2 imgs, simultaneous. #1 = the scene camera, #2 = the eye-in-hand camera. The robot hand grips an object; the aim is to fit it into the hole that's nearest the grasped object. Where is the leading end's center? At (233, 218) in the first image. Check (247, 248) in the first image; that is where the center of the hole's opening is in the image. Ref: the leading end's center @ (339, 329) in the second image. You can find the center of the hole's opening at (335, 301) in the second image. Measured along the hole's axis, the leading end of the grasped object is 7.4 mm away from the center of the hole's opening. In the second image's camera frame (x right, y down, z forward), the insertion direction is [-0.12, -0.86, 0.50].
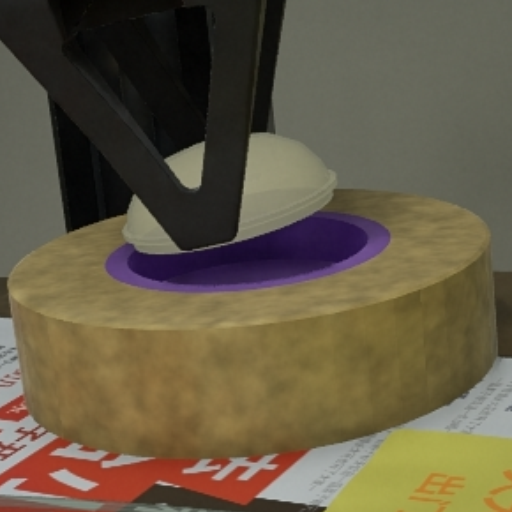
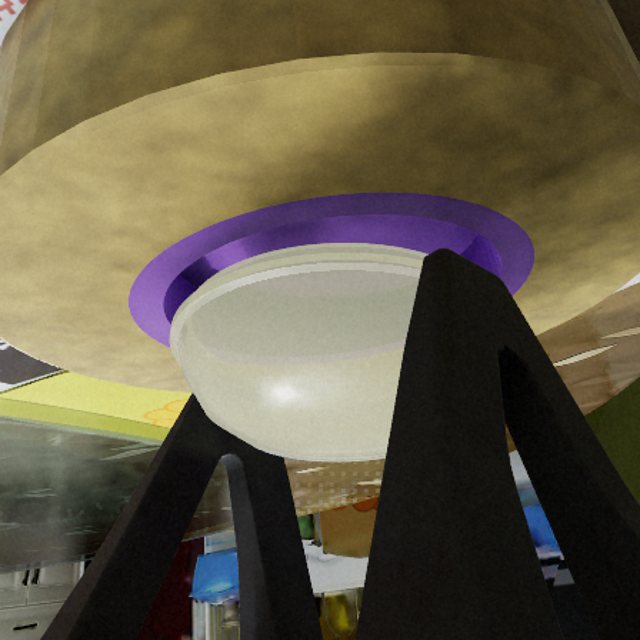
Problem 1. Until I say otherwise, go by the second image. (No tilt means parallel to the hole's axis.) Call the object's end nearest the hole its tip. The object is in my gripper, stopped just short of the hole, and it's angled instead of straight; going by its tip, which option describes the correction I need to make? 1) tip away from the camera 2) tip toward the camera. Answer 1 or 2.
2
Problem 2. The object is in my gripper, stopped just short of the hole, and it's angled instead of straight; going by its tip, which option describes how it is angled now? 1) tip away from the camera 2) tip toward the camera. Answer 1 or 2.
1
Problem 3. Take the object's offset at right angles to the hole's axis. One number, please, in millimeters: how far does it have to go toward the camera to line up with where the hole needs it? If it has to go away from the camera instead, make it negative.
-4.8 mm
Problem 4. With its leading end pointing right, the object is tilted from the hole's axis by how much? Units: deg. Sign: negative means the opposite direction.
6
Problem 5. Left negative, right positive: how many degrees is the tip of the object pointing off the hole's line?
6°
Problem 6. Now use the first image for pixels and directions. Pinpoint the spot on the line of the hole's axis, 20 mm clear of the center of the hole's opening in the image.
(239, 174)
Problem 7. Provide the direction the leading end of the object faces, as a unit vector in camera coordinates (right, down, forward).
[0.25, 0.94, 0.24]
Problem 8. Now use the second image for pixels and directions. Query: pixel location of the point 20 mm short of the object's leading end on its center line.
(342, 443)
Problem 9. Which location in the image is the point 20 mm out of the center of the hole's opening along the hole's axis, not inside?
(349, 406)
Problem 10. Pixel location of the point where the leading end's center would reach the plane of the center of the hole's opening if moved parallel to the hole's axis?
(334, 291)
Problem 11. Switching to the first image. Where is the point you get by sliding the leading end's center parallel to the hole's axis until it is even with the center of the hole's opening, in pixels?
(236, 245)
